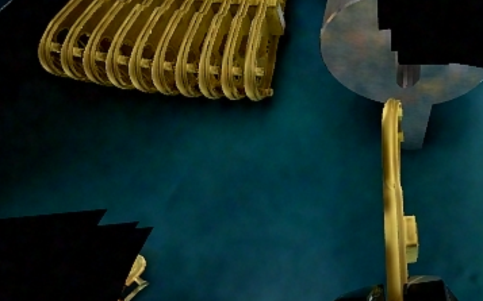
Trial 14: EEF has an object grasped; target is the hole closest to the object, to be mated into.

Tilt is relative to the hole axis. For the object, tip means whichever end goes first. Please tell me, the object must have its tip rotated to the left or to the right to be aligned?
To the right.
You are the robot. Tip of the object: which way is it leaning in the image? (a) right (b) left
b
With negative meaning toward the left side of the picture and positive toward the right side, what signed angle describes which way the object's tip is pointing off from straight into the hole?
-6.1°
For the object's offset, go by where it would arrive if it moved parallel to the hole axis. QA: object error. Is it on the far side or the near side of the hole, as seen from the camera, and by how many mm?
Far side, 9 mm
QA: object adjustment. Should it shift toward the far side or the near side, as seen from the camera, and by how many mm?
Near side, 9 mm
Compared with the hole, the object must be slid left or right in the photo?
Right
